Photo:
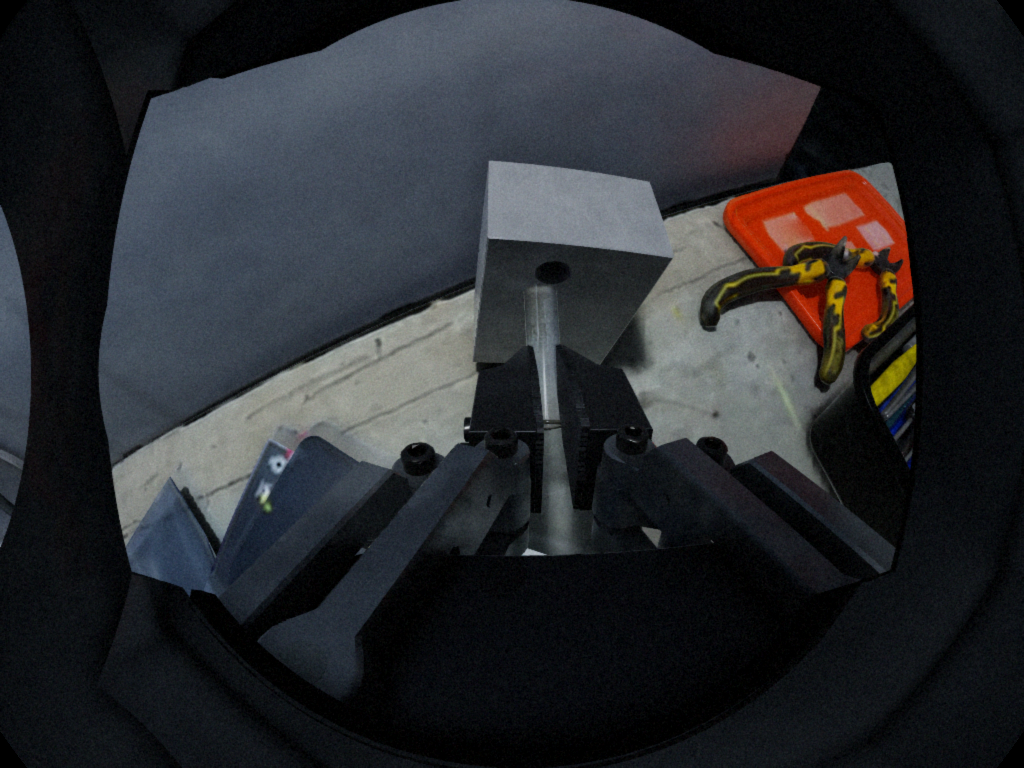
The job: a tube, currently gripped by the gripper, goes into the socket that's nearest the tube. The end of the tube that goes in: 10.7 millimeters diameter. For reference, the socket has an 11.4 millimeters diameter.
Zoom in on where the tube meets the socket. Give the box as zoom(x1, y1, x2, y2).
zoom(490, 240, 660, 410)
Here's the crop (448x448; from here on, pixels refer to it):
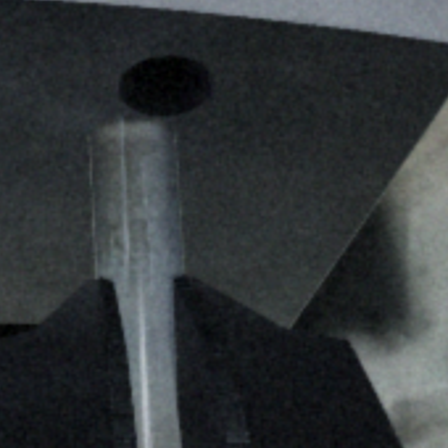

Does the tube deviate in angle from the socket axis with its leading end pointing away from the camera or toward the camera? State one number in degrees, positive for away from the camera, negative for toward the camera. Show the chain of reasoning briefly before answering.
If it were straight, the tube would be seen about 54° from end-on
It's seen about 61° from end-on
Its rear end leans 61 - 54 = 7° away from the camera, so its leading end points toward the camera
Answer: -7

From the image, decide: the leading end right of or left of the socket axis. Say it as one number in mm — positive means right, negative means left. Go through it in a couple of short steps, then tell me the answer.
Leading end at [132, 136], socket at [165, 86]
Gap along the axis ≈ 1.1 mm
Pushed straight in, it lands at [131, 129]
Its miss has a component of 37.7 px left
Scale that way ≈ 8.3 px/mm
Offset = 37.7 / 8.3 = 4.5 mm
Answer: -4.5

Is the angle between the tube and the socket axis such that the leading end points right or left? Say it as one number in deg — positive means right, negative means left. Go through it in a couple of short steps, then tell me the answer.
Leading end at [132, 136]
30 mm back along its center line: [145, 369]
If it were straight, that would be at [147, 358]
The difference has a component of 3.3 px left
At about 8.92 px/mm, that's 3.3 / 8.92 = 0.4 mm
Its rear end leans asin(0.4 / 30) = 1° that way, so its leading end points right
Answer: 1

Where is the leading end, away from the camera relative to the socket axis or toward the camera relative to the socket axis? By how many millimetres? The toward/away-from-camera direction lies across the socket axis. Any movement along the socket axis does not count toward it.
Away, 8.0 mm
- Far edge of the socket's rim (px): [167, 115]
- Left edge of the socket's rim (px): [117, 90]
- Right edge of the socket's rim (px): [214, 83]
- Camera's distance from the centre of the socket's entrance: 13.4 cm
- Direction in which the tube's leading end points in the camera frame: [-0.03, -0.96, 0.28]
